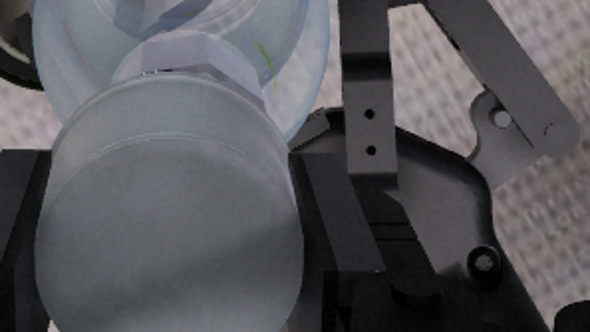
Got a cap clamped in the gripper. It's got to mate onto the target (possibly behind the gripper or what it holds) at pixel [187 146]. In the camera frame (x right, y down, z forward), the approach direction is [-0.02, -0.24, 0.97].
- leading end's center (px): (170, 191)
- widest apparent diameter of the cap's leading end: 253 px
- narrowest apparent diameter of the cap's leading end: 234 px
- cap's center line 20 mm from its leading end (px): (169, 259)
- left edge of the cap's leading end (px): (43, 194)
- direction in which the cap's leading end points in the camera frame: [-0.01, -0.25, 0.97]
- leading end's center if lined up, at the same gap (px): (190, 202)
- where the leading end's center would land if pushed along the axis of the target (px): (169, 136)
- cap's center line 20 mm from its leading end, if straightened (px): (170, 257)

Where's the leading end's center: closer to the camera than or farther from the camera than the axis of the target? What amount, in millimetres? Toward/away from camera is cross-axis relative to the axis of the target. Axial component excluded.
closer, 1.7 mm

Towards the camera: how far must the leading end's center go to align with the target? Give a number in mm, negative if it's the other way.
-1.7

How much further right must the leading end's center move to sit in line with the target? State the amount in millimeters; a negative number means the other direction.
2.7
